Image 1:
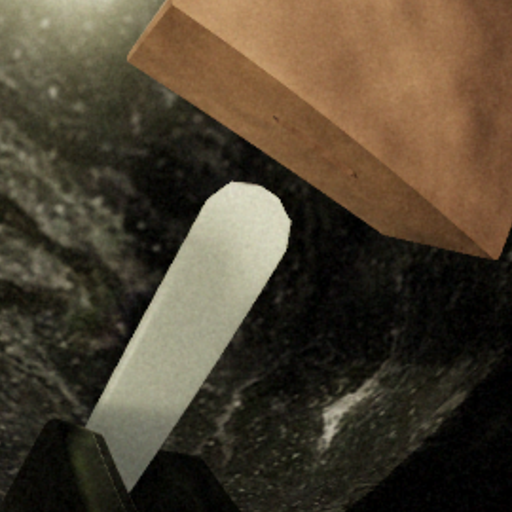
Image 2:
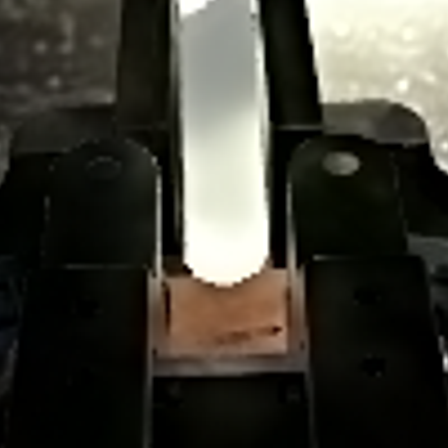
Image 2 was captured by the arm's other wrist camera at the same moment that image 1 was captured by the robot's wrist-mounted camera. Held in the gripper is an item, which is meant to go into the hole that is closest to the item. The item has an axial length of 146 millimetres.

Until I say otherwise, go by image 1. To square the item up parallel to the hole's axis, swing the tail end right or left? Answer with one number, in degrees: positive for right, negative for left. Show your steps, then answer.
Leading end at [267, 191]
30 mm back along its center line: [155, 392]
If it were straight, that would be at [156, 393]
The difference has a component of 1.1 px left
At about 7.76 px/mm, that's 1.1 / 7.76 = 0.1 mm
Its tail end leans asin(0.1 / 30) = 0° that way
Answer: 0
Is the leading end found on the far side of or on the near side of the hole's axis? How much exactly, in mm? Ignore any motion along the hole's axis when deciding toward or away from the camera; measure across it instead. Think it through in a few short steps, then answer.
Image 1: leading end at [267, 191], hole at [319, 149]
Image 2: leading end at [230, 279], hole at [239, 337]
Let g be the gap along the axis, d the offset away from image 1's camera, and s the offset to the right in image 1
s ≈ -3.2 mm
In image 1 it looks 7.8 mm out along the axis: 0.96 g + 0.29 d + 0.01 s = 7.8
In image 2 it looks -0.6 mm across the axis (right is positive): -0.56 d - 0.83 s = -0.6
Solving: g = 6.4 mm, d = 5.8 mm
Answer: far side, 5.8 mm
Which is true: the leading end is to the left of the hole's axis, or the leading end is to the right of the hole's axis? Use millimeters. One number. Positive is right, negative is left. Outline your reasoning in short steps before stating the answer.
Leading end at [267, 191], hole at [319, 149]
Gap along the axis ≈ 6.4 mm
Pushed straight in, it lands at [290, 148]
Its miss has a component of 25.9 px left
Scale that way ≈ 8.06 px/mm
Offset = 25.9 / 8.06 = 3.2 mm
Answer: -3.2
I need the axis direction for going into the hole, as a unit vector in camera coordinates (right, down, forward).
[0.48, -0.87, 0.14]
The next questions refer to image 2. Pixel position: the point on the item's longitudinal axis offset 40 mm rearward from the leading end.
[214, 80]
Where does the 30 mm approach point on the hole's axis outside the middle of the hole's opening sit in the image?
[227, 197]
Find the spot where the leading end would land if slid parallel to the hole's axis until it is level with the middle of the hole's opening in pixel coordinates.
[233, 307]
